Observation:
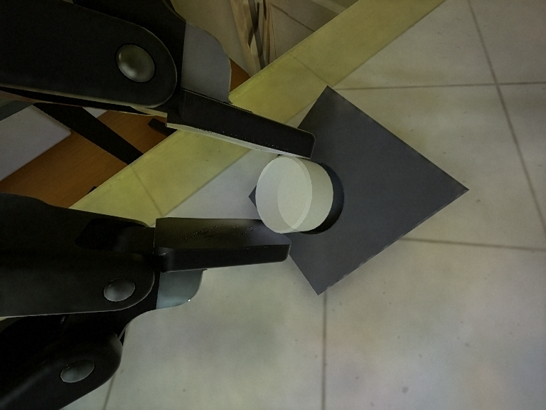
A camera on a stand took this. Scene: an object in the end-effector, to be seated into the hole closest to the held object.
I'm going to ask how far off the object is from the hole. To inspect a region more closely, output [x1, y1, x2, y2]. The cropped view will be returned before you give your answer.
[260, 100, 420, 260]
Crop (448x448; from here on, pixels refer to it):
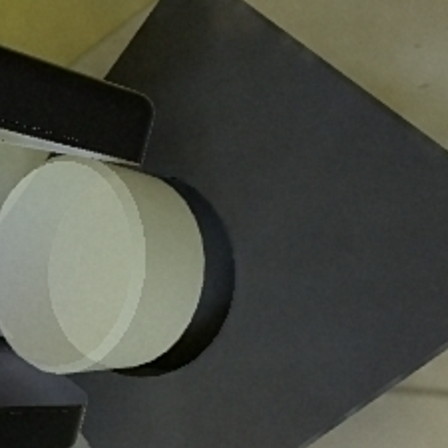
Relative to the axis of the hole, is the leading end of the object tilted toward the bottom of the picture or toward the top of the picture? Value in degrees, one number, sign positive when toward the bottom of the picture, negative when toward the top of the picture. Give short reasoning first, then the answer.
Leading end at x=116, y=269
10 mm back along its center line: x=66, y=265
If it were straight, that would be at x=75, y=270
The difference has a component of 5.2 px toward the top of the picture
At about 7.97 px/mm, that's 5.2 / 7.97 = 0.7 mm
Its back end leans asin(0.7 / 10) = 4° that way, so its leading end points toward the bottom of the picture
=> 4
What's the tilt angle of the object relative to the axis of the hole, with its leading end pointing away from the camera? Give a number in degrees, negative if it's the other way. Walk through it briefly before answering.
Leading end at x=116, y=269
10 mm back along its center line: x=66, y=265
If it were straight, that would be at x=75, y=270
The difference has a component of 9.7 px further from the camera
At about 6.57 px/mm, that's 9.7 / 6.57 = 1.5 mm
Its back end leans asin(1.5 / 10) = 9° that way, so its leading end points nearer to the camera
=> -9
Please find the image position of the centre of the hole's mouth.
x=131, y=274
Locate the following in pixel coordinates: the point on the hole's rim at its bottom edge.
x=132, y=377
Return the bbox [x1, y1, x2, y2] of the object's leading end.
[48, 172, 203, 367]
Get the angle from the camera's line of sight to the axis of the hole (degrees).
28 degrees
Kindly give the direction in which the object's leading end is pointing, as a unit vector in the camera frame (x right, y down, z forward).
[0.73, 0.03, 0.69]
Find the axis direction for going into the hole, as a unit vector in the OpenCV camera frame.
[0.62, -0.04, 0.78]
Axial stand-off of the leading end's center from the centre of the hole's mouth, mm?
5.0 mm
